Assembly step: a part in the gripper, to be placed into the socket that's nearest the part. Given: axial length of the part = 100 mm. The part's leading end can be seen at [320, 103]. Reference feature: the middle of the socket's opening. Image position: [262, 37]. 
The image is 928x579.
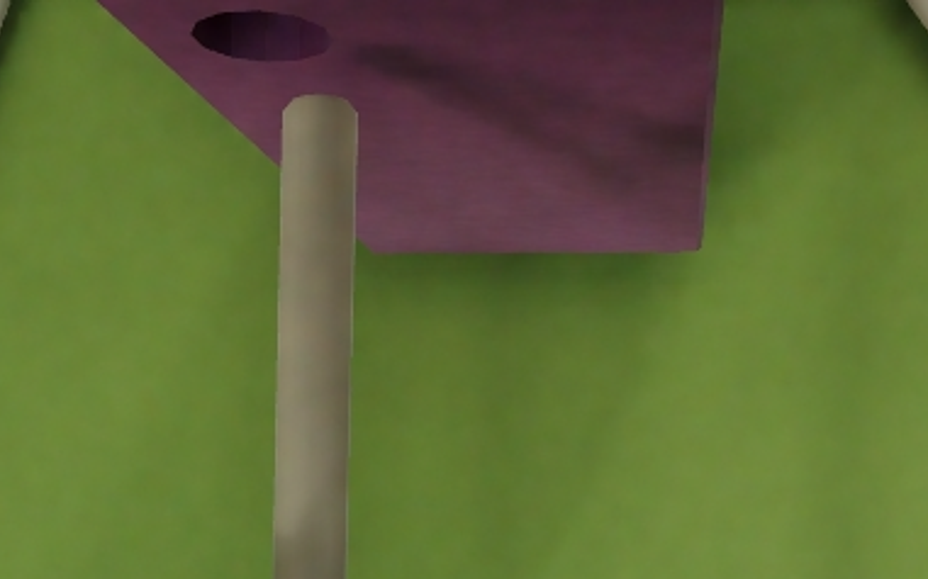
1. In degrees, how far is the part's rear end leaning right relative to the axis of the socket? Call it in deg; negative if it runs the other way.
1.3

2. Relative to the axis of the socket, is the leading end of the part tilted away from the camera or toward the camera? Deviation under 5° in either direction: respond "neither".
neither

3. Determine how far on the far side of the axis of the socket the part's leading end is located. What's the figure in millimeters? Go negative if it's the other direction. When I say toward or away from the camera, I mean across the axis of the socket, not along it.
-2
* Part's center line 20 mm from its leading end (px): [312, 462]
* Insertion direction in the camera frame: [0.05, -1.00, -0.05]
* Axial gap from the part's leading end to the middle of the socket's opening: 4 mm
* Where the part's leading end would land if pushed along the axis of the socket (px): [323, 30]
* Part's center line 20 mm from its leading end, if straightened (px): [304, 462]
